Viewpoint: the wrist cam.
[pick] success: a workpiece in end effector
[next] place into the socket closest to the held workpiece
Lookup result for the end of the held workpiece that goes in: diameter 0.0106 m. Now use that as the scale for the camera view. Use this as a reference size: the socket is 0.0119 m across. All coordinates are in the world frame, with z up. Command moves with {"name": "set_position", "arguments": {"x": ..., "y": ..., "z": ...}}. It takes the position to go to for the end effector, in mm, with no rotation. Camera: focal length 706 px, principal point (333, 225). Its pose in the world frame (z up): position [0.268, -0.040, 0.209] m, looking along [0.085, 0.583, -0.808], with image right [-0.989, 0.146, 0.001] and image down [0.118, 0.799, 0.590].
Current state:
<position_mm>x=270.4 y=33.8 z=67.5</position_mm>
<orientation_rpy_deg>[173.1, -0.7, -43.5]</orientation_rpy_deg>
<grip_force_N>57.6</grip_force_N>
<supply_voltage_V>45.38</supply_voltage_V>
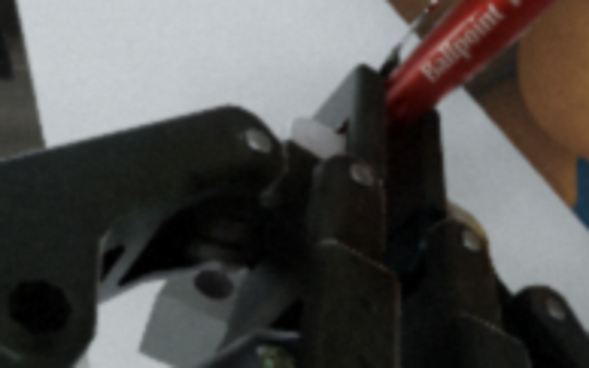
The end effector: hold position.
{"name": "set_position", "arguments": {"x": 270.4, "y": 33.8, "z": 67.5}}
